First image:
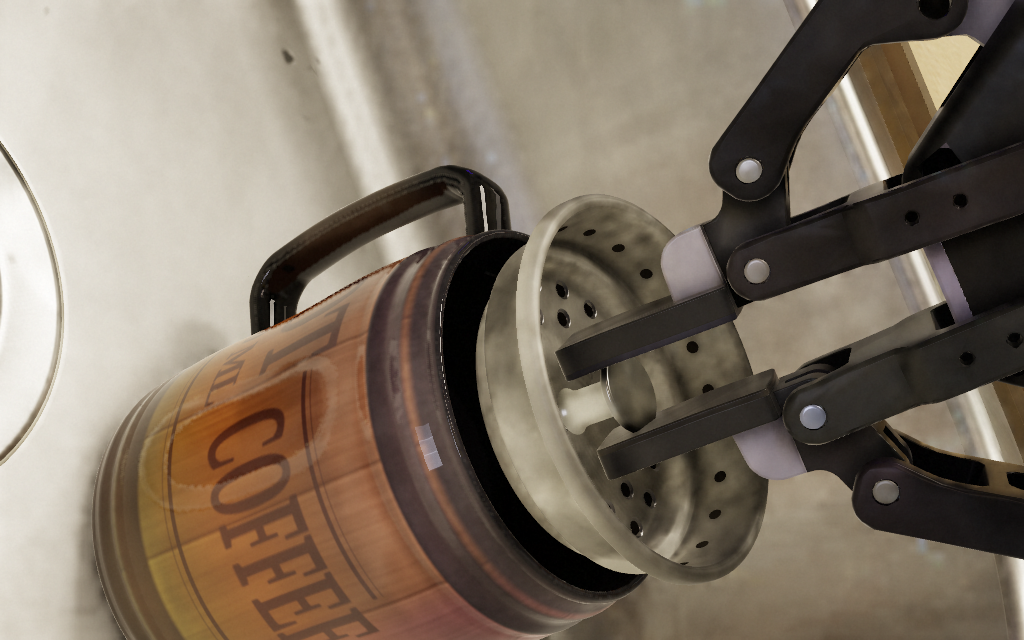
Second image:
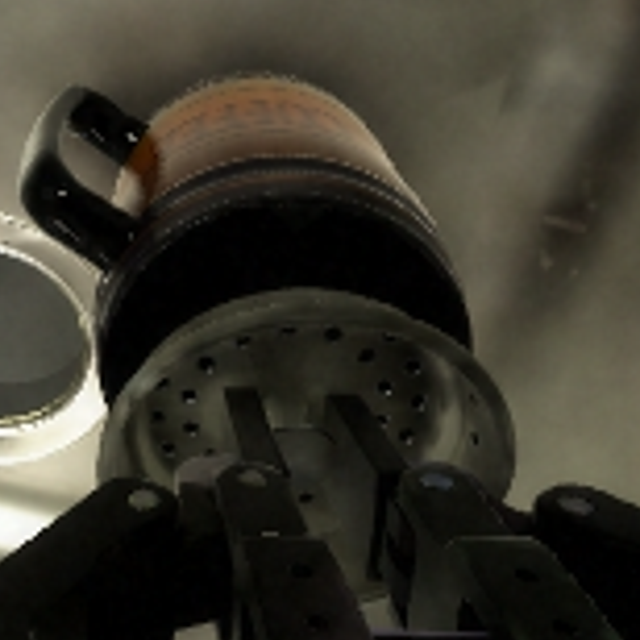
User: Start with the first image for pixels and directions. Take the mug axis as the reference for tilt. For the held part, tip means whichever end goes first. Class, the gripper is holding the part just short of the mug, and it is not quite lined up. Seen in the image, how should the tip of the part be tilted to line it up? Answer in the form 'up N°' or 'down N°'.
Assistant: down 2°
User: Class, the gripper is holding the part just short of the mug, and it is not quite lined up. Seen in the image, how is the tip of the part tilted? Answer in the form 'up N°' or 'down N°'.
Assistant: up 2°
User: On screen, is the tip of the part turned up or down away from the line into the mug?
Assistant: up
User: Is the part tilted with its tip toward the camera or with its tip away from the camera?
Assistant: It's tilted 4° with its tip away from the camera.
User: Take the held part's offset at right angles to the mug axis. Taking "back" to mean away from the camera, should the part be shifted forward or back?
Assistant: back
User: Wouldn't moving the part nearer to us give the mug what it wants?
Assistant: No
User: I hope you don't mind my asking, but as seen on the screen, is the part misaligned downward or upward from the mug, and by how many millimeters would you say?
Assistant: Downward, 2 mm
